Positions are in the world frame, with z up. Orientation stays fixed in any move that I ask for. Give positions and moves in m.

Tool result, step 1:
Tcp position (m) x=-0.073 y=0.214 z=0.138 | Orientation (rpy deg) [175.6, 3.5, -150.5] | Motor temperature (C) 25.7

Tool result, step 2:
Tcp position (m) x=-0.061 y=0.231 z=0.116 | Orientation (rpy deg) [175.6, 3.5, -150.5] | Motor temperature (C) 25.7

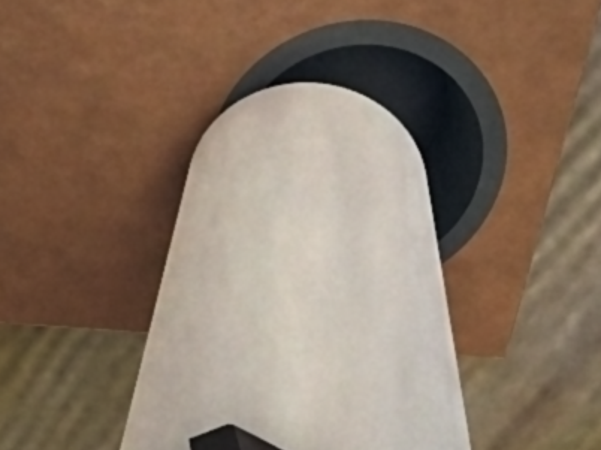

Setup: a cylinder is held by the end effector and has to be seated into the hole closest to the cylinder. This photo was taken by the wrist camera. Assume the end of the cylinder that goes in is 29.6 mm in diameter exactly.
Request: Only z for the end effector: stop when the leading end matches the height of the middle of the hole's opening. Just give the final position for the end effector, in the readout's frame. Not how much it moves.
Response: x=-0.061 y=0.231 z=0.112
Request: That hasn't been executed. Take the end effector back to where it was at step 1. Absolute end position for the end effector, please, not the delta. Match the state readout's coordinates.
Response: x=-0.073 y=0.214 z=0.138
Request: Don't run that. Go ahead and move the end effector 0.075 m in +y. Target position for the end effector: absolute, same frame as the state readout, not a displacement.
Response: x=-0.061 y=0.306 z=0.116
